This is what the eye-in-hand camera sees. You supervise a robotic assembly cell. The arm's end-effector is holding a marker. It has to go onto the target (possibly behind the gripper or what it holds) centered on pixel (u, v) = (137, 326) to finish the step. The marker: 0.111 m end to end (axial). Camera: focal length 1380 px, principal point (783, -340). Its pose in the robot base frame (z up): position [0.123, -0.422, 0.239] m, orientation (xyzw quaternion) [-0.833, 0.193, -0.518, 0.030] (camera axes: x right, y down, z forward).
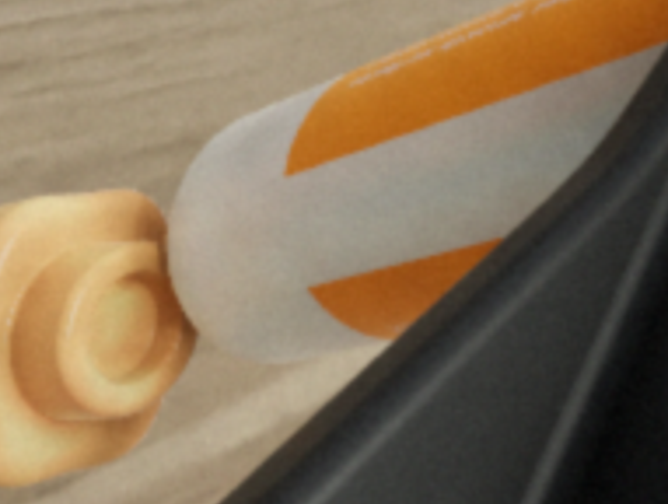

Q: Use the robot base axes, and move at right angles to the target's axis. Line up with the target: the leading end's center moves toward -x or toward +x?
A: -x

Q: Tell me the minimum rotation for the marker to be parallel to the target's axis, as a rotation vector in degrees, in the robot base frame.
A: [12, 7, 0]

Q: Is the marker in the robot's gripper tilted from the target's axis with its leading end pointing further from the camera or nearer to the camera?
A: Further

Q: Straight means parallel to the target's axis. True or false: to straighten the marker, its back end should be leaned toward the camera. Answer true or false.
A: false

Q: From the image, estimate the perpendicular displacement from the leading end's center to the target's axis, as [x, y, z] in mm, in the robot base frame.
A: [-10.5, 0.6, 0.0]

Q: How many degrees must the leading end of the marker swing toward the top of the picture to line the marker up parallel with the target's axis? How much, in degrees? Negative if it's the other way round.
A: 5

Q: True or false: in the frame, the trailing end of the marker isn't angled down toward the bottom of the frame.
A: True

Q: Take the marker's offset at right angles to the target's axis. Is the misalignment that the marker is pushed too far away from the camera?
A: Yes

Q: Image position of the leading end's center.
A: (284, 230)

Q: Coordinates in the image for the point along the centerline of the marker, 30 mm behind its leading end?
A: (529, 156)

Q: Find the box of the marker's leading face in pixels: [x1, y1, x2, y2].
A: [164, 107, 389, 363]

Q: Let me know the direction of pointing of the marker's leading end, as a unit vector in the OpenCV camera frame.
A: [-0.71, 0.39, 0.58]

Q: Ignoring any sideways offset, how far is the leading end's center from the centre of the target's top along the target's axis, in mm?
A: 3 mm

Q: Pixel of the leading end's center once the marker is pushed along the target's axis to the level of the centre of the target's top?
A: (252, 233)
